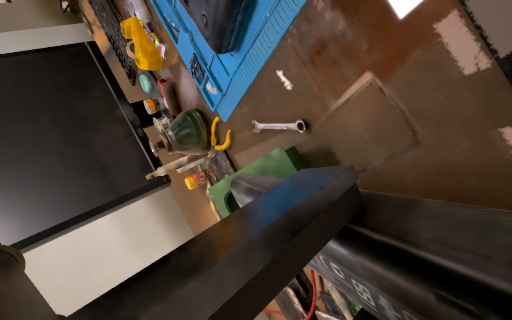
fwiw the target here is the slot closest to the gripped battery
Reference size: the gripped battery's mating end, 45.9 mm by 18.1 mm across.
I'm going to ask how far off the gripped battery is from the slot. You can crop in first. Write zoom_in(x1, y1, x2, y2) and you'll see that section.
zoom_in(150, 20, 450, 320)
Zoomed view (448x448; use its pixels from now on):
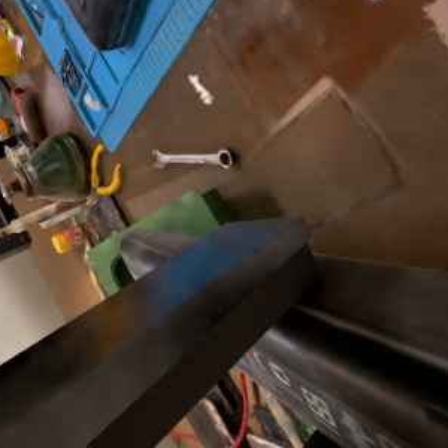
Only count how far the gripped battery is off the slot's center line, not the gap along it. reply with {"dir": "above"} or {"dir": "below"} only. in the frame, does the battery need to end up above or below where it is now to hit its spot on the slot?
{"dir": "below"}
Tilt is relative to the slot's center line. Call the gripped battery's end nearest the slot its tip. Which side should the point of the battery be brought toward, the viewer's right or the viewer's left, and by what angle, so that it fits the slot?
The viewer's right, 17.5°
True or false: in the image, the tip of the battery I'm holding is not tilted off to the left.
False
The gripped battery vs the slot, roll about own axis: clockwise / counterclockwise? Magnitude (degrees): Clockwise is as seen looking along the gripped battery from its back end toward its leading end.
0.2° clockwise
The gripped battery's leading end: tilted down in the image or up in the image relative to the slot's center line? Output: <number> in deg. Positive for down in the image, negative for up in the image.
-8.8
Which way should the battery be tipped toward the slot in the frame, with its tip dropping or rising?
dropping
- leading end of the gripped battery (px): (145, 268)
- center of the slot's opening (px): (137, 289)
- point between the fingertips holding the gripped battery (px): (325, 354)
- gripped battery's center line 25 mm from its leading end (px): (160, 275)
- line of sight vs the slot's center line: 2.6°
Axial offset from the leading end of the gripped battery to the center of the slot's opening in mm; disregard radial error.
Unclear when looking along the axis: roughly 0 to 17 mm. A side view would settle it.
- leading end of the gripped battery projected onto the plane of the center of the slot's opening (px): (145, 268)
